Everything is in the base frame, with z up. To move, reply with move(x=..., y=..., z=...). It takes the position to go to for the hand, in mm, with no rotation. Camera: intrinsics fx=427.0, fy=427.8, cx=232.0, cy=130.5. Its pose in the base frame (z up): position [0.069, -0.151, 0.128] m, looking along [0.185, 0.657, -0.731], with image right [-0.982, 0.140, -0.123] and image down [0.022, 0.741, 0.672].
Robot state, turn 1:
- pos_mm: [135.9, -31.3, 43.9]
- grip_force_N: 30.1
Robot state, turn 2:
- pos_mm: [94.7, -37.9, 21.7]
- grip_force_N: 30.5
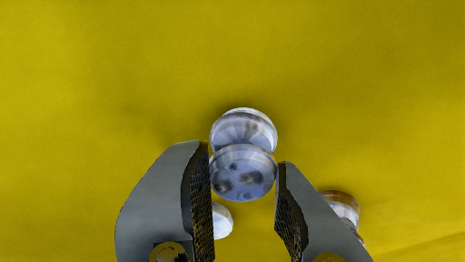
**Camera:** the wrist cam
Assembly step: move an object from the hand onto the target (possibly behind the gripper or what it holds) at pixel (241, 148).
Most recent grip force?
30.5 N
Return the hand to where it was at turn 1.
move(x=135.9, y=-31.3, z=43.9)
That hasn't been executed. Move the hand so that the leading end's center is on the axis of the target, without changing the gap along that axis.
move(x=95.2, y=-40.7, z=21.7)
